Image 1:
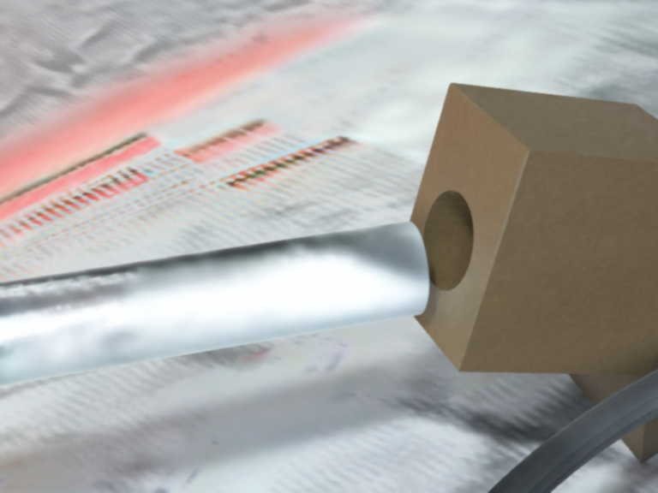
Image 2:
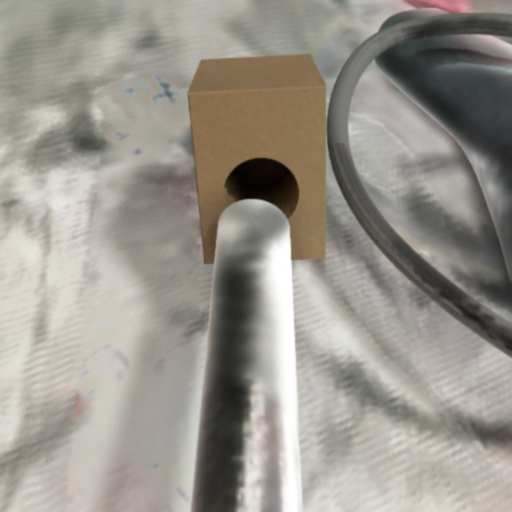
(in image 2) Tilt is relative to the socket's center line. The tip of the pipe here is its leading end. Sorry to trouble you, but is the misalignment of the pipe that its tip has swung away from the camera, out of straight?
No
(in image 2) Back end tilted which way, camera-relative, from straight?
Away from the camera.
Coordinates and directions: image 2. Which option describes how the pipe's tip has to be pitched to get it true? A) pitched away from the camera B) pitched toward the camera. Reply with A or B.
A
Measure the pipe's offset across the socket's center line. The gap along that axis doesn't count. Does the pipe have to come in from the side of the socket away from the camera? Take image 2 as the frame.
Yes
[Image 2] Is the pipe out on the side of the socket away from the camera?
Yes
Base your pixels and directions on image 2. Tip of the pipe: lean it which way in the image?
Left
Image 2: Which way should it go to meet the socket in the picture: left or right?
Right
